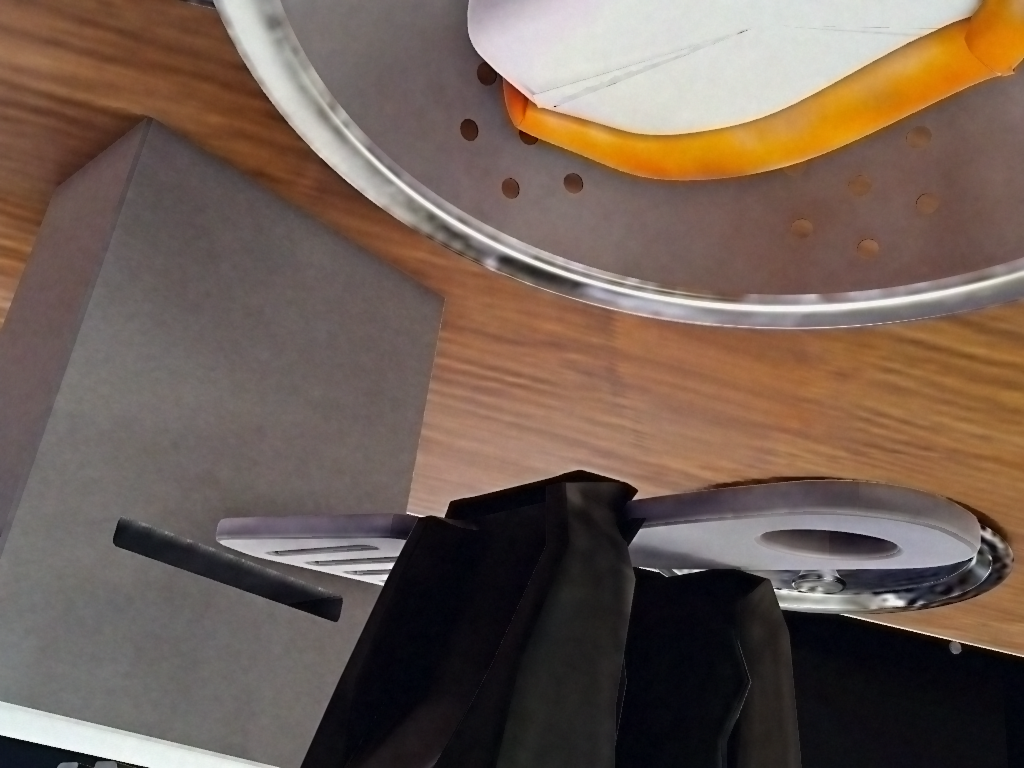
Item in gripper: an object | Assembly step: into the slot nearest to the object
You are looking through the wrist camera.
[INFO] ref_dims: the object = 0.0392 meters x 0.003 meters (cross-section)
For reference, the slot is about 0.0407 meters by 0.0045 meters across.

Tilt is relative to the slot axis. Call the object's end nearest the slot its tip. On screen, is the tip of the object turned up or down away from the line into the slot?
up
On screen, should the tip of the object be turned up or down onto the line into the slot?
down
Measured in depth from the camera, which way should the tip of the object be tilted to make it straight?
Toward the camera
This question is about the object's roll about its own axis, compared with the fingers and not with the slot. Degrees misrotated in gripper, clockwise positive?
-10°
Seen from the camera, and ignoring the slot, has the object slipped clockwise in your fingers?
No
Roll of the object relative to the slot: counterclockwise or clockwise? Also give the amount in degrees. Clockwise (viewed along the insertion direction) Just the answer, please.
Counterclockwise, 6°
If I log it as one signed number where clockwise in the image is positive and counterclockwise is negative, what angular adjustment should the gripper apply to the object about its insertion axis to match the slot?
6°
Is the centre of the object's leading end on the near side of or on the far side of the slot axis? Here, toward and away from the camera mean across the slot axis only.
Far side
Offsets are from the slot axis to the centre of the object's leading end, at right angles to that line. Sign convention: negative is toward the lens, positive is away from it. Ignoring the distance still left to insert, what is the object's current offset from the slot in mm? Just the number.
6
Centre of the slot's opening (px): (236, 572)
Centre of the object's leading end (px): (310, 559)
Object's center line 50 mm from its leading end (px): (547, 545)
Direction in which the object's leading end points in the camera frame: [-0.69, 0.15, 0.71]
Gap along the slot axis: 11 mm
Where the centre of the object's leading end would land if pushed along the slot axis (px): (270, 568)
